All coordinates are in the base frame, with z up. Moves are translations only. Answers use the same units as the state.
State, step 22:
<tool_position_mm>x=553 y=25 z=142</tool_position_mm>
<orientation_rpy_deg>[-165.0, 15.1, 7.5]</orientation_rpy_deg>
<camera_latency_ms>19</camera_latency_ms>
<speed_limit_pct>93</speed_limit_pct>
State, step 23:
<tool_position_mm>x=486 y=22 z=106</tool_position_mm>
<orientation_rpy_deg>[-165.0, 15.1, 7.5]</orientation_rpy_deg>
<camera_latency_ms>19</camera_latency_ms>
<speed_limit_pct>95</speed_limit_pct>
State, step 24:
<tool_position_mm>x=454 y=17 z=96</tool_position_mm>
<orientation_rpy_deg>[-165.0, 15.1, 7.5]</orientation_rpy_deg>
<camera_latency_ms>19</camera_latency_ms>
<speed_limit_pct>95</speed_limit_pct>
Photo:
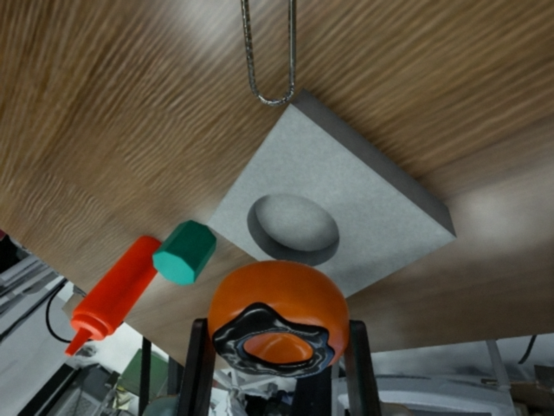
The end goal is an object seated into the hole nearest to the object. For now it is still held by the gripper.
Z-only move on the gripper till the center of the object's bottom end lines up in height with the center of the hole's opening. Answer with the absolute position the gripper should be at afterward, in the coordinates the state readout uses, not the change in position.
x=454 y=17 z=39

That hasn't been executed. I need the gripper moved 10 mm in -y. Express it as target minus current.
x=0 y=-10 z=0

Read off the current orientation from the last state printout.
[-165.0, 15.1, 7.5]

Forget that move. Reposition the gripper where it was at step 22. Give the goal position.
x=553 y=25 z=142
